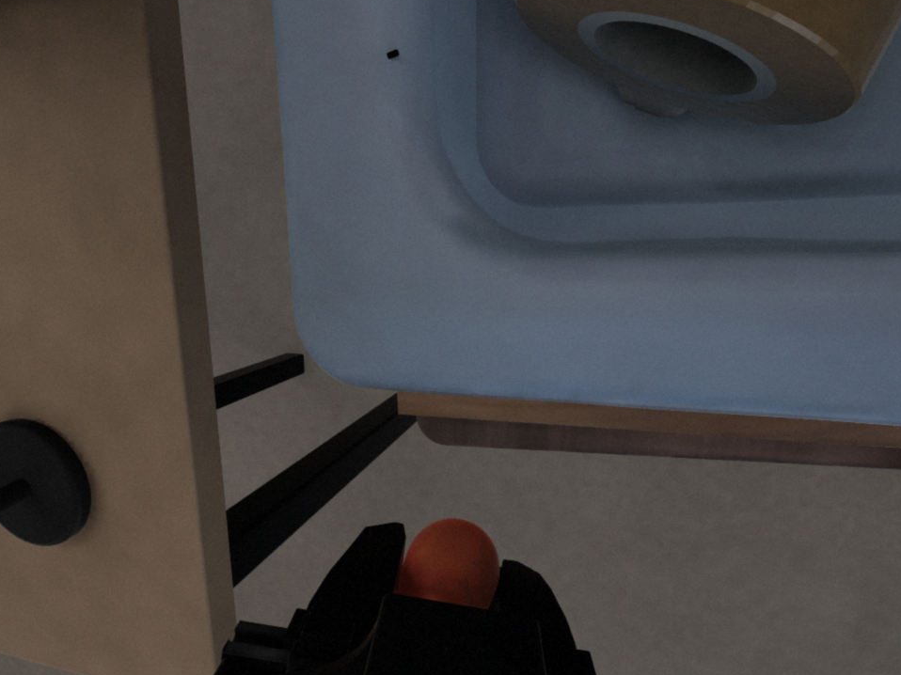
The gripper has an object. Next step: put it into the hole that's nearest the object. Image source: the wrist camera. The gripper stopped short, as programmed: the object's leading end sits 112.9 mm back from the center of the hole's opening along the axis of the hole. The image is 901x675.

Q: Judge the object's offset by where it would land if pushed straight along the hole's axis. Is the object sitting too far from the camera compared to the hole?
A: Yes
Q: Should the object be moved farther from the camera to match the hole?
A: No
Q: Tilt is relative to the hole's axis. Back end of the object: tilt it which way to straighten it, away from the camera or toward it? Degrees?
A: Toward the camera, 27°
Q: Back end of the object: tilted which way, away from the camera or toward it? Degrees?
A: Away from the camera, 27°
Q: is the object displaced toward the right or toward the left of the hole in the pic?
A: toward the left
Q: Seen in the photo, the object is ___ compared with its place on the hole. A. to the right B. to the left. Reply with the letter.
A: B
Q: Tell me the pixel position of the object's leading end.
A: (459,544)
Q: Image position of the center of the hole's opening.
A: (672,61)
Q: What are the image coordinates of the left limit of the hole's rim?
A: (593,35)
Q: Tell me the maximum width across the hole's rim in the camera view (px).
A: 170 px
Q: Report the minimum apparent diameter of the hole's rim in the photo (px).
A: 55 px
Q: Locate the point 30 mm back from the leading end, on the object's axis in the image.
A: (443,594)
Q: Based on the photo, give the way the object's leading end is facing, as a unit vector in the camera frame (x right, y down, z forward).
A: [0.14, -0.69, -0.71]
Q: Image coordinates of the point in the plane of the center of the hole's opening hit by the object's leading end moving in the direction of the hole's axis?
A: (657,78)
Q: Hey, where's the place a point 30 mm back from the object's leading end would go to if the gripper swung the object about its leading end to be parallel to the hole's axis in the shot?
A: (422,630)
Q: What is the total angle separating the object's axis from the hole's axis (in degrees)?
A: 27 deg
